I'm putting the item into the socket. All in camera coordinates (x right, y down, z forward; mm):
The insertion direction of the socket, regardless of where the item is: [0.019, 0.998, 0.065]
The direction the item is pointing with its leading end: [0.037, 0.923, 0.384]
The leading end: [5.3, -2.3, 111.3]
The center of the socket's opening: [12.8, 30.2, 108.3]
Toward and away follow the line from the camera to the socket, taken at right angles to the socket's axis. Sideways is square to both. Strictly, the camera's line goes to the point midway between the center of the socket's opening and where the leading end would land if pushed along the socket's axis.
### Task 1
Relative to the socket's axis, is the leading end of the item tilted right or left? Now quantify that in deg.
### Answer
0 degrees

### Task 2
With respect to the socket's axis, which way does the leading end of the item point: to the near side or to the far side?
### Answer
Far side

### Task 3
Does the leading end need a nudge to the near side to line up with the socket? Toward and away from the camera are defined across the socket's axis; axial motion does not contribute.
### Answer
Yes

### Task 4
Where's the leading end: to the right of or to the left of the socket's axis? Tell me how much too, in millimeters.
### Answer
Left, 7.3 mm
